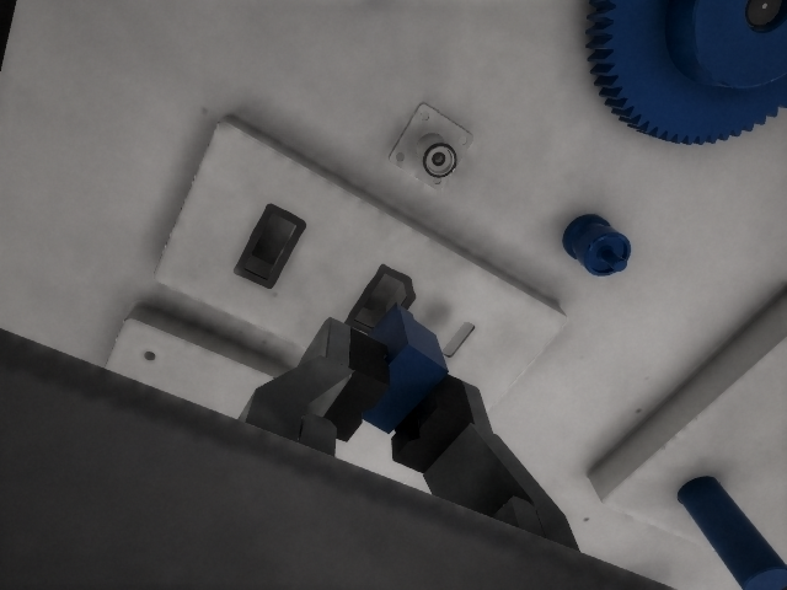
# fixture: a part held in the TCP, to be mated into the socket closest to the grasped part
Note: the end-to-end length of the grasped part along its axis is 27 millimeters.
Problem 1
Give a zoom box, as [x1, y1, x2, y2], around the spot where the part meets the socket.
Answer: [240, 230, 440, 430]
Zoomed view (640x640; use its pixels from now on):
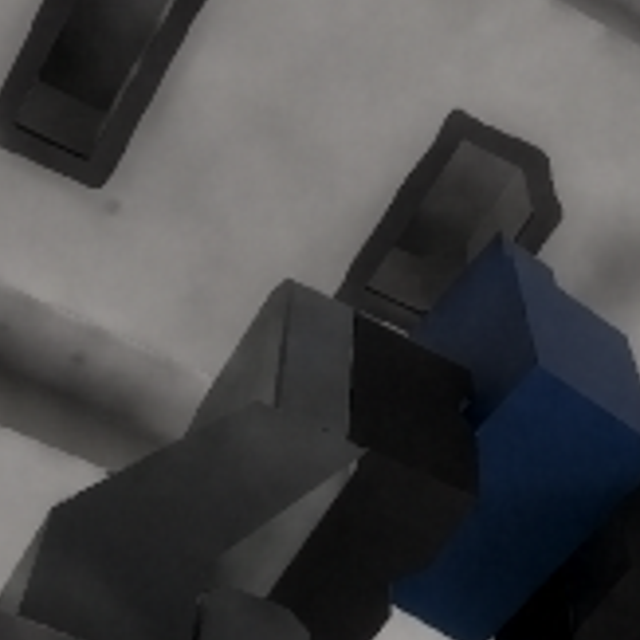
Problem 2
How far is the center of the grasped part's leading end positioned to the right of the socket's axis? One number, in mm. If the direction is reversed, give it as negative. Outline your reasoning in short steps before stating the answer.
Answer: Leading end at [471, 326], socket at [457, 238]
Gap along the axis ≈ 15.7 mm
Pushed straight in, it lands at [462, 238]
Its miss has a component of 5.0 px to the right
Scale that way ≈ 10.55 px/mm
Offset = 5.0 / 10.55 = 0.5 mm
=> 0.5
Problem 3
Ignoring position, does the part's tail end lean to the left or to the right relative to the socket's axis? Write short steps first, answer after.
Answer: Leading end at [471, 326]
20 mm back along its center line: [495, 458]
If it were straight, that would be at [486, 472]
The difference has a component of 10.7 px to the right
At about 13.61 px/mm, that's 10.7 / 13.61 = 0.8 mm
Its tail end leans asin(0.8 / 20) = 2° that way, so its leading end points to the left
=> Right
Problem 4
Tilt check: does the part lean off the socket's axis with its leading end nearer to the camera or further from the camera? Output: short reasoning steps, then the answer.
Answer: Leading end at [471, 326]
20 mm back along its center line: [495, 458]
If it were straight, that would be at [486, 472]
The difference has a component of 12.8 px nearer to the camera
At about 10.92 px/mm, that's 12.8 / 10.92 = 1.2 mm
Its tail end leans asin(1.2 / 20) = 3° that way, so its leading end points further from the camera
=> Further
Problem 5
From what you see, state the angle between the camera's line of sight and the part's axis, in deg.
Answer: 29
